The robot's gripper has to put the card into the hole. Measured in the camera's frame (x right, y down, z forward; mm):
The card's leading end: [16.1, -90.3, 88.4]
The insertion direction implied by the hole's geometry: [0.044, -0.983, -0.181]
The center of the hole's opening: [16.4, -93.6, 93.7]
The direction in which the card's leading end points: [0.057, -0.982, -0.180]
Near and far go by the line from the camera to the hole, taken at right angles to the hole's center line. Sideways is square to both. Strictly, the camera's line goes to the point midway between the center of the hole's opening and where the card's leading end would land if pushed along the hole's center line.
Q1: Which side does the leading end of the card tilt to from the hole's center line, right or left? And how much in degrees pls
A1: Right, 1°
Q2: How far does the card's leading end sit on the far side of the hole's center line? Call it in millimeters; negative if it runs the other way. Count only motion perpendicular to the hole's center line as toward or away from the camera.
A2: -5.8
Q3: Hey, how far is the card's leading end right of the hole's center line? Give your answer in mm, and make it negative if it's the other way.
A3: 0.5
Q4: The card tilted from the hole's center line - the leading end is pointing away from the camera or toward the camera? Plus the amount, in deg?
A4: 0°
